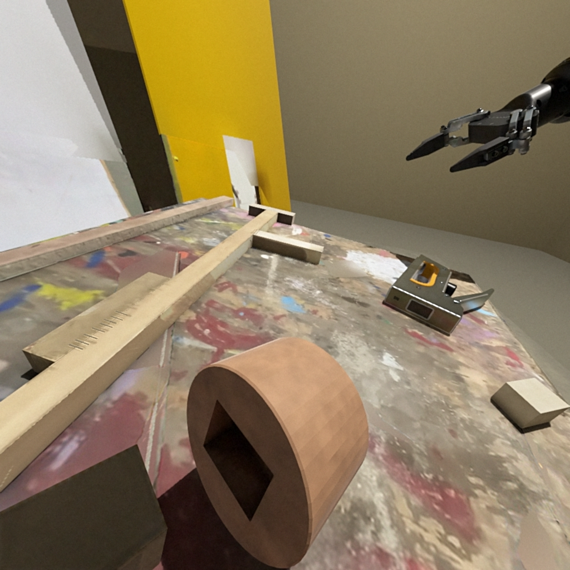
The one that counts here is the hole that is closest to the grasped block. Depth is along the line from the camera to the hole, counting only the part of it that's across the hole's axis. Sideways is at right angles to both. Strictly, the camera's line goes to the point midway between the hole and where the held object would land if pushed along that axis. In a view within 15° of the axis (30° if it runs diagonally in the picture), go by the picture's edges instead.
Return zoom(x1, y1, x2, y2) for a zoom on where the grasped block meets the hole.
zoom(60, 270, 360, 570)
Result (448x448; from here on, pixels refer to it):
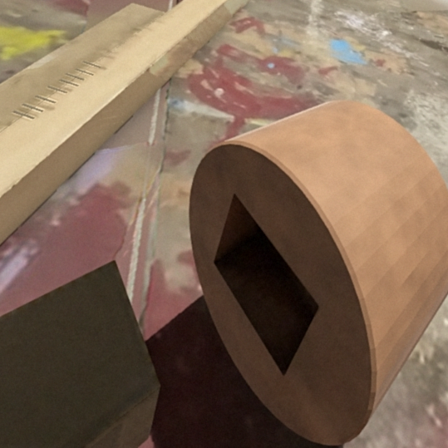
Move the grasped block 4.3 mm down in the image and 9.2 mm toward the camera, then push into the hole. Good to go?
Not yet. Swing the grasped block's back end 2 deg down in the image and 3 deg toward the camera, pivoting on its leading end. Then make that move, and slide it straight in.
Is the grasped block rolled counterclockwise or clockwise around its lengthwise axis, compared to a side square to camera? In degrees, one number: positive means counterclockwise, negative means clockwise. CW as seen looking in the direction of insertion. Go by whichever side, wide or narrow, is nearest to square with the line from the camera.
+21
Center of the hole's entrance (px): (258, 281)
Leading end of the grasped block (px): (131, 344)
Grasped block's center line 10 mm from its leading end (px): (63, 390)
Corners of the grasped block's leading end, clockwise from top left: (115, 258), (161, 386), (149, 438), (110, 314)
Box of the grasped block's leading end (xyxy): [110, 258, 161, 438]
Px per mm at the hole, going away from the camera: 2.5
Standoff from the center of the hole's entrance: 20.8 mm
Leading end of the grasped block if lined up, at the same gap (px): (153, 362)
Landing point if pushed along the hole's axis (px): (232, 273)
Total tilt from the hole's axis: 4 deg
